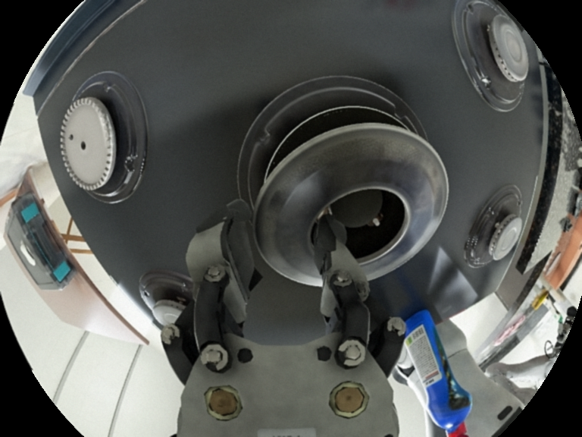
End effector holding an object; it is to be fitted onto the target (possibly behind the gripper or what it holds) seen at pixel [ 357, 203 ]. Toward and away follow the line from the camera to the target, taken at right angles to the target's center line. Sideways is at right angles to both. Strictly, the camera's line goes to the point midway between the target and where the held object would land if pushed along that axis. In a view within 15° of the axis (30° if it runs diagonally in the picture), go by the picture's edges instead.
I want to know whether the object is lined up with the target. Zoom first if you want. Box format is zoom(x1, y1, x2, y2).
zoom(200, 80, 470, 350)
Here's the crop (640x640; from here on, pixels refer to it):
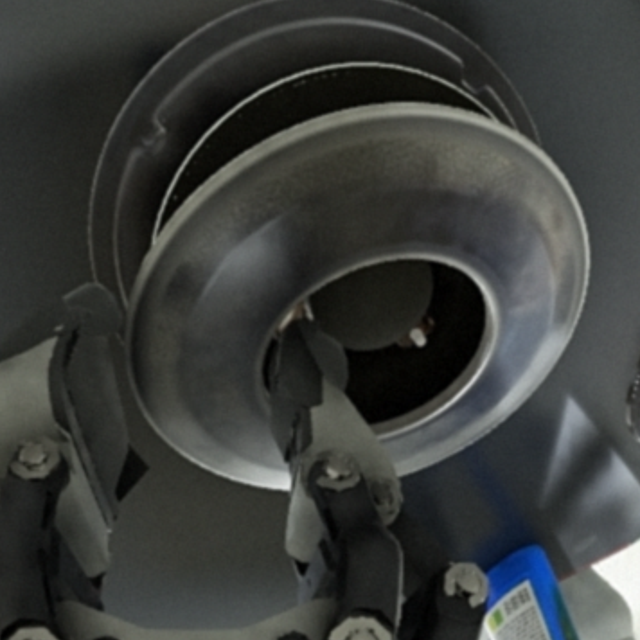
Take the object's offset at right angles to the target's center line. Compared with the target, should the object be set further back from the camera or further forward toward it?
Further forward
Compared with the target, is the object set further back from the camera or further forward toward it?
Further back
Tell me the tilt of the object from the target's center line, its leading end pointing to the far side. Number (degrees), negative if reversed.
-11
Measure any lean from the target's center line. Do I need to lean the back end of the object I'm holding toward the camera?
Yes.
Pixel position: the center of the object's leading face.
(378, 352)
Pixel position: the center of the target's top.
(373, 294)
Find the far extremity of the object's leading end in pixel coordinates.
(444, 452)
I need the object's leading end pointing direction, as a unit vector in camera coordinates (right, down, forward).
[-0.05, -0.65, 0.76]
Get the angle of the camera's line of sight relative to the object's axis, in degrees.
48 deg
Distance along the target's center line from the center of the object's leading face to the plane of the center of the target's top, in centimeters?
2.03 cm
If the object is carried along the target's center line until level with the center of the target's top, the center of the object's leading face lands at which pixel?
(359, 317)
